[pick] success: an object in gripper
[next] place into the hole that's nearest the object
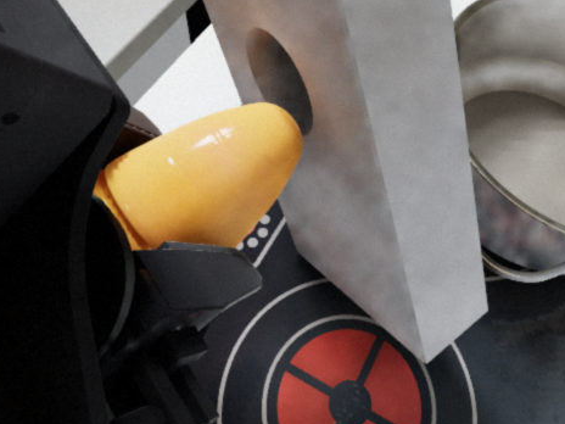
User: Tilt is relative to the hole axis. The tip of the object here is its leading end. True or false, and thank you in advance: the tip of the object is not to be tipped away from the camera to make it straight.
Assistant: False
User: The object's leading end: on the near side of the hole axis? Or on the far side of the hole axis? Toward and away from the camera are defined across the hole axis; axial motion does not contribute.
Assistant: near side
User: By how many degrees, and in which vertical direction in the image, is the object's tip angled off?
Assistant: 9° up
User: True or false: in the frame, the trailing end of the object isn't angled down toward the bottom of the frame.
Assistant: False
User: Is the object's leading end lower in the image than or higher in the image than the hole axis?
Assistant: lower
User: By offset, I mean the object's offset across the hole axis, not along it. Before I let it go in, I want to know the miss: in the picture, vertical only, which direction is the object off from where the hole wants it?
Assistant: Down
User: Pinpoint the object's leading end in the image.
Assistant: [293, 119]
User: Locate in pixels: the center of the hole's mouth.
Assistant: [278, 83]
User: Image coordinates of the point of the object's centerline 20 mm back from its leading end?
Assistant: [230, 167]
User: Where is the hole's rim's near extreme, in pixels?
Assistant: [298, 70]
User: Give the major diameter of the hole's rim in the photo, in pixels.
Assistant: 120
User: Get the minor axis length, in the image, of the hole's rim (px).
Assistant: 43
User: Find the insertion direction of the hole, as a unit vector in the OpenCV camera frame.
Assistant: [0.79, -0.48, 0.39]
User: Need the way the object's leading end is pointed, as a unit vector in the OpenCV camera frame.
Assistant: [0.79, -0.61, 0.09]
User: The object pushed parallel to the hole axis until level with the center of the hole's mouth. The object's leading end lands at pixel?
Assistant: [303, 114]
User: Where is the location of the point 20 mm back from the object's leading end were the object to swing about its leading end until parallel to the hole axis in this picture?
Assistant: [225, 156]
